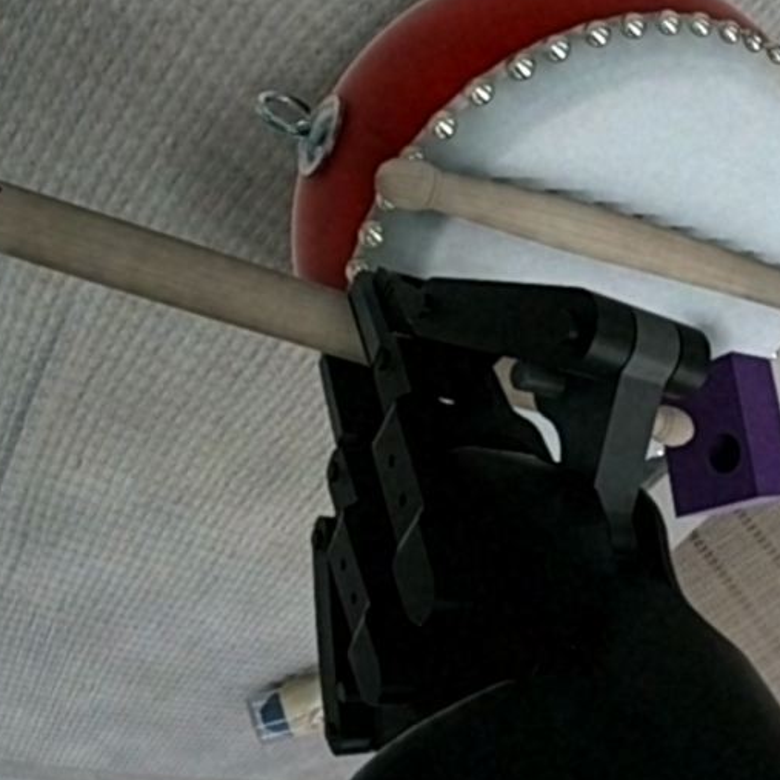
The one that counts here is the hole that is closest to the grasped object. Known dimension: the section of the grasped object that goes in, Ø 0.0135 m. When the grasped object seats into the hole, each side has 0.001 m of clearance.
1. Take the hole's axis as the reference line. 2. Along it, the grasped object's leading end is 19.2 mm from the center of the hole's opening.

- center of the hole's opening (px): (724, 453)
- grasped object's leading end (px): (688, 432)
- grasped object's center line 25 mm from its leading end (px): (636, 416)
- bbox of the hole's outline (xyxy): [708, 432, 740, 473]
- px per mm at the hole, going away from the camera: 2.0
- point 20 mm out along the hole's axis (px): (689, 452)
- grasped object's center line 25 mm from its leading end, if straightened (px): (639, 429)
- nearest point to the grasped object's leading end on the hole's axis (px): (690, 452)
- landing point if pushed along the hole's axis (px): (722, 433)

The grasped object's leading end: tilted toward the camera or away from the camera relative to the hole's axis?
toward

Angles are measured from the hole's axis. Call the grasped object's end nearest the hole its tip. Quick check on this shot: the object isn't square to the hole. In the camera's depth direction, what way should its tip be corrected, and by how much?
Away from the camera, 5°

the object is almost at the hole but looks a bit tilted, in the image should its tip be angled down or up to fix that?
its tip should be angled up.

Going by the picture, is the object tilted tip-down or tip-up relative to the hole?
tip-down

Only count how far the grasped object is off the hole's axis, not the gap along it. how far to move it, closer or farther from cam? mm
closer, 1.2 mm
